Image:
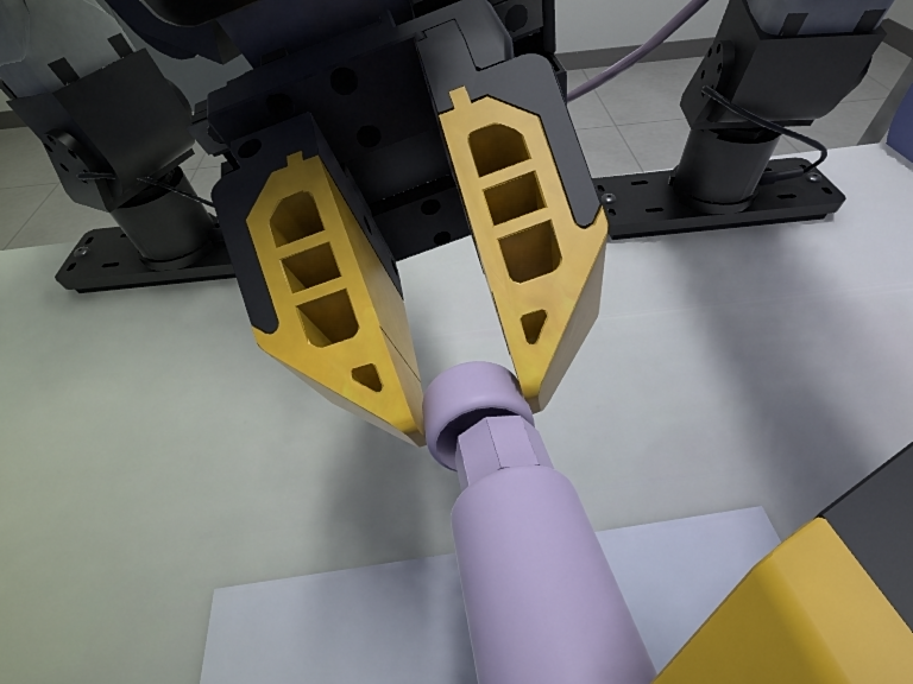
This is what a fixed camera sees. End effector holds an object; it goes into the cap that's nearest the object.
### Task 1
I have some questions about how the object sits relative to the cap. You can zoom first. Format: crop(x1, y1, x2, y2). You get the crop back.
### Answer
crop(330, 354, 660, 684)
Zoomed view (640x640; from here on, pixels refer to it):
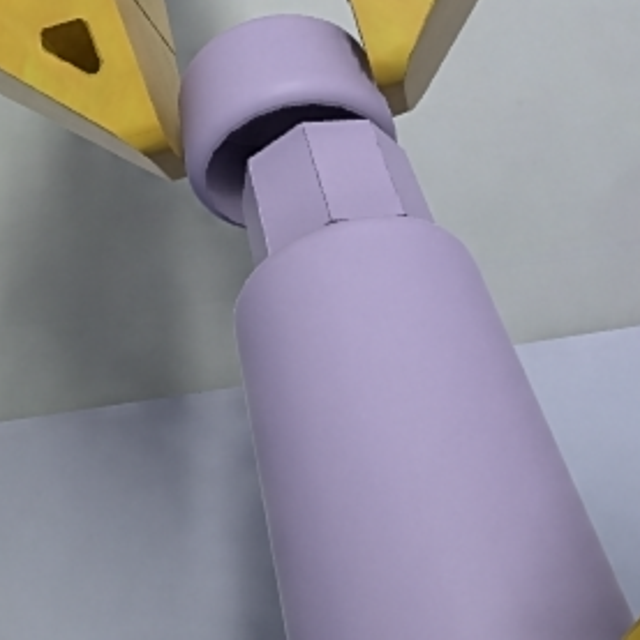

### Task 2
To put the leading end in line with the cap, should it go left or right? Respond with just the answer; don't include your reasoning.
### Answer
Left

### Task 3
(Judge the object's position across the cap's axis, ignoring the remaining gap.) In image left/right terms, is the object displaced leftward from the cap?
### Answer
No

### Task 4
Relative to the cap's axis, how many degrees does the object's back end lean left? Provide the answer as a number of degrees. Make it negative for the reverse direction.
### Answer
-1

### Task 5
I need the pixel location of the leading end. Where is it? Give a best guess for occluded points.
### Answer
(322, 177)

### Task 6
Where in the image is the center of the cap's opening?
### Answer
(296, 170)

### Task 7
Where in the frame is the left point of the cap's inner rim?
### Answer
(206, 194)

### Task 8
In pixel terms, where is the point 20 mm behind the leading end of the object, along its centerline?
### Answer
(381, 367)

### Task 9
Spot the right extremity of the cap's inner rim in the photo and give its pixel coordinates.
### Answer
(386, 146)

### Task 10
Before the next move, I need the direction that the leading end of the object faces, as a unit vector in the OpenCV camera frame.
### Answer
[-0.17, -0.58, 0.79]

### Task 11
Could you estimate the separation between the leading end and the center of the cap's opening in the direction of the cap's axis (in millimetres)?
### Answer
1.4

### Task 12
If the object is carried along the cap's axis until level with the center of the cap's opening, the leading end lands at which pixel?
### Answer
(319, 167)

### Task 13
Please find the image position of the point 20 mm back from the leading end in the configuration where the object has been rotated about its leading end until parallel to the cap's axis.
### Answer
(377, 367)
